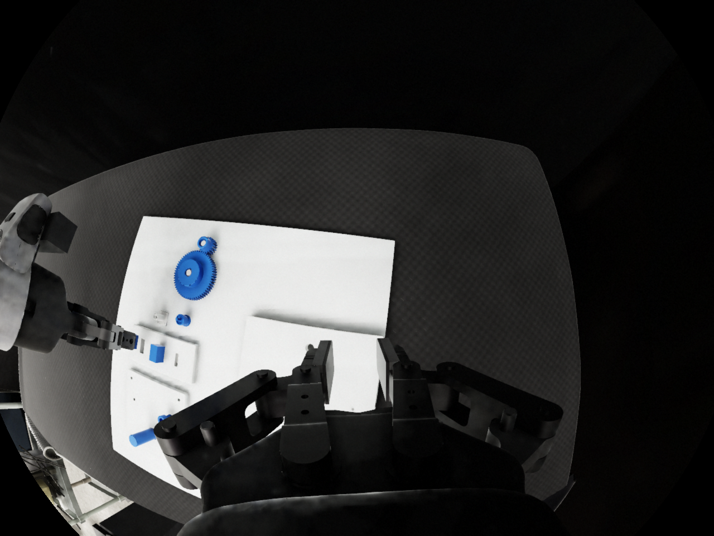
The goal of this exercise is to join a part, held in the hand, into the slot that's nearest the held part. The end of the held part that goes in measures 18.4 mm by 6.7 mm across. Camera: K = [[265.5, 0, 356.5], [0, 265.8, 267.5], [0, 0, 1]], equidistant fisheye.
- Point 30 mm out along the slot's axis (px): (127, 345)
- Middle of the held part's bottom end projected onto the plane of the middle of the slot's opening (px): (140, 341)
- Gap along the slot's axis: 10 mm
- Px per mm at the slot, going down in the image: 0.7
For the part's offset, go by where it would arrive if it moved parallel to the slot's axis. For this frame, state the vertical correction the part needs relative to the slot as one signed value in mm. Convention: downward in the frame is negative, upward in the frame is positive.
-6 mm
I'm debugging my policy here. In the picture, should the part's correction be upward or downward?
Downward
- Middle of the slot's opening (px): (142, 346)
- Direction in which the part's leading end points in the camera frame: [-0.03, 0.25, 0.97]
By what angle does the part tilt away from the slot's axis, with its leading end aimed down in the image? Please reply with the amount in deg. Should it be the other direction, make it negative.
0
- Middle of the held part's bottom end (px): (136, 341)
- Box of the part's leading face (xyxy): [133, 334, 138, 349]
